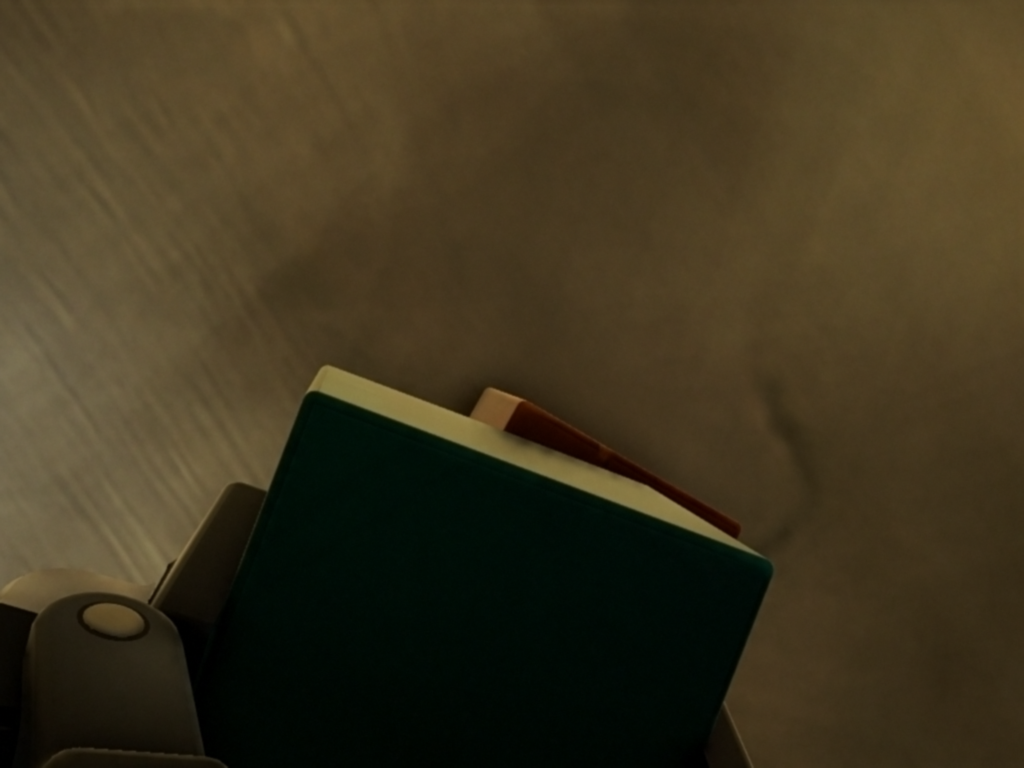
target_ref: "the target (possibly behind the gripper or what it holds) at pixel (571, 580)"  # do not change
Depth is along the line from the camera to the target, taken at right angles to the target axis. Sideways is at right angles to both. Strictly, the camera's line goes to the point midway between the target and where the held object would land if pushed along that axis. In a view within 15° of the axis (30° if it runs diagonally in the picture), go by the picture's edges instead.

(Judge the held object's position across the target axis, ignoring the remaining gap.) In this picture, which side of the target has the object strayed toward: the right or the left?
It has strayed toward the left.

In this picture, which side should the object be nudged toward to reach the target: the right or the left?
It should be nudged toward the right.

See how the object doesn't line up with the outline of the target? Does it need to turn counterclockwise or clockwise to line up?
clockwise

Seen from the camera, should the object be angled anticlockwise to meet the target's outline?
No

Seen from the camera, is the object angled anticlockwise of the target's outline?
Yes

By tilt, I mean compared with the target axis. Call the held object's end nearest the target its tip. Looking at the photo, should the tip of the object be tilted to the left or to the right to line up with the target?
To the left.

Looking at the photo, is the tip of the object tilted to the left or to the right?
To the right.

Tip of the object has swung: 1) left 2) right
2
